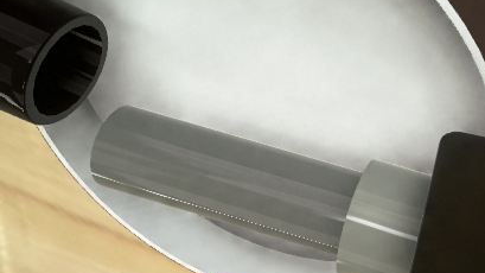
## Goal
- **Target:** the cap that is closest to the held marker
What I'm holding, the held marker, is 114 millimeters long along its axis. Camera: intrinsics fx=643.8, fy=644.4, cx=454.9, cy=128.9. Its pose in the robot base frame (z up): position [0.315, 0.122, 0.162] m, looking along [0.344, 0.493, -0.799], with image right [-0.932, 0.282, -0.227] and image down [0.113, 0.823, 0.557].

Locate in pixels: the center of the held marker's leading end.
(118, 145)
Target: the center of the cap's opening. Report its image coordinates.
(69, 70)
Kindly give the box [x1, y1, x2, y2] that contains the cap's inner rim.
[33, 25, 102, 115]
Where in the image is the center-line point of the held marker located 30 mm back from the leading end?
(387, 224)
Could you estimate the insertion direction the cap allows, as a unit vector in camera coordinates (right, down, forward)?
[-0.91, -0.41, -0.04]
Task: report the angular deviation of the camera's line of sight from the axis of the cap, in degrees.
62°
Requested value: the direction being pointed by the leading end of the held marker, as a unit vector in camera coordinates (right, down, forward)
[-0.96, -0.27, 0.06]
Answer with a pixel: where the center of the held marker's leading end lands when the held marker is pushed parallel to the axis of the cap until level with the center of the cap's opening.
(55, 117)
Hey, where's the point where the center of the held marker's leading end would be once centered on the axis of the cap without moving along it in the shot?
(133, 98)
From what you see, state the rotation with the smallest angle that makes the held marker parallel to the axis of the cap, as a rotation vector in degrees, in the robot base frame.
[0, 0, -10]
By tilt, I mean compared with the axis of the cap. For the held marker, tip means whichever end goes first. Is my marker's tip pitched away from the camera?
Yes.
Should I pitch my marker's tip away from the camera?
No.
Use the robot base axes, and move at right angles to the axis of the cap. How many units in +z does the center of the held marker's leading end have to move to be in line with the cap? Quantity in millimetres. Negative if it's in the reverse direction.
-2.2
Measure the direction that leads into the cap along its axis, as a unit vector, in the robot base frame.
[0.79, -0.61, 0.01]
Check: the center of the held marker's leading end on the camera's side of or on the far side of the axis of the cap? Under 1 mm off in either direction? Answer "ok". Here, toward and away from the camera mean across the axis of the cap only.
far side
